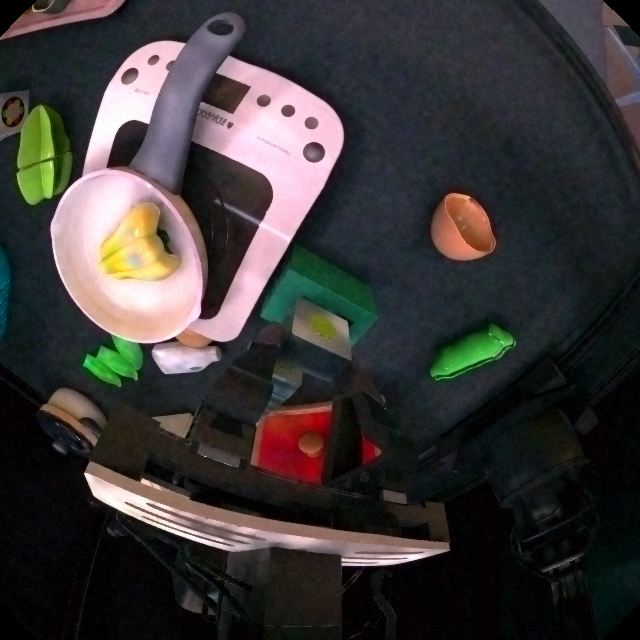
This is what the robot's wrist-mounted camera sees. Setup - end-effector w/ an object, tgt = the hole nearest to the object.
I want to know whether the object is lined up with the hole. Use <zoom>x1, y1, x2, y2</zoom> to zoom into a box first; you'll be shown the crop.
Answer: <zoom>220, 220, 390, 390</zoom>
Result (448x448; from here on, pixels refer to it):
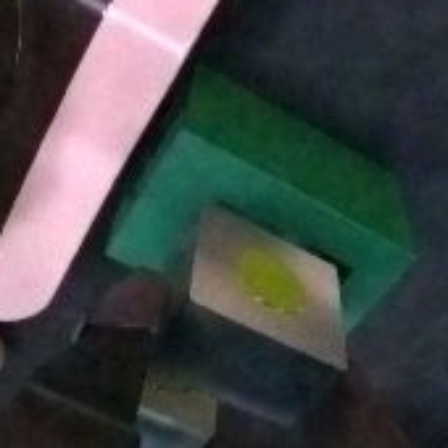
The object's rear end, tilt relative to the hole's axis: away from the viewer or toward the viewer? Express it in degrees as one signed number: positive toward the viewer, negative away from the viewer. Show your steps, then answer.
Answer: If it were straight, the object would be seen about 36° from end-on
It's seen about 36° from end-on
Its rear end leans 36 - 36 = 0°
=> 0
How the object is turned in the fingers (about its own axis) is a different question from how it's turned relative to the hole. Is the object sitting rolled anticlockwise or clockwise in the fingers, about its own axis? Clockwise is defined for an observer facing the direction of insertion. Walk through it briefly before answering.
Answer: Across its leading end, its midline runs from (181, 231) to (312, 295)
Square in the fingers, that would run from (182, 229) to (311, 297)
So it's rolled about 2° anticlockwise
=> Anticlockwise
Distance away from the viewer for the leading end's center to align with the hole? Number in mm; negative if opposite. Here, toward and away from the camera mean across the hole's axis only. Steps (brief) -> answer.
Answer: Leading end at (249, 264), hole at (264, 267)
Gap along the axis ≈ 2.7 mm
Pushed straight in, it lands at (249, 258)
Its miss has a component of 8.5 px toward the viewer
Scale that way ≈ 3.23 px/mm
Offset = 8.5 / 3.23 = 2.6 mm
=> 2.6
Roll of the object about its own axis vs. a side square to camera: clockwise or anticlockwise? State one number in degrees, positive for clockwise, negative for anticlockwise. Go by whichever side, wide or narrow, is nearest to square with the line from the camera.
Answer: 29
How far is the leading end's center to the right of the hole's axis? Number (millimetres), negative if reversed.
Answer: -3.9
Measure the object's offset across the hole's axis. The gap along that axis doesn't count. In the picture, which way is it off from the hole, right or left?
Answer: left
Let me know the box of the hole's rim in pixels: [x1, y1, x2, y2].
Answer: [174, 197, 355, 328]
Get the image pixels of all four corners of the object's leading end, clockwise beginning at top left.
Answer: (203, 198), (336, 267), (290, 323), (161, 262)
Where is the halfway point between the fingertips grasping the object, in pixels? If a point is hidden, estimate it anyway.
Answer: (241, 321)
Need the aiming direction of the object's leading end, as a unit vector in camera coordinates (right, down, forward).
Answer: [0.01, -0.59, 0.81]
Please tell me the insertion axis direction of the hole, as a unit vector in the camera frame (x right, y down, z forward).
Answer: [0.01, -0.59, 0.81]
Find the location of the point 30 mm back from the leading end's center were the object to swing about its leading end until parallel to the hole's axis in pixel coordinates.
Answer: (245, 346)
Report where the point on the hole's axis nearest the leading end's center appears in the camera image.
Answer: (264, 273)
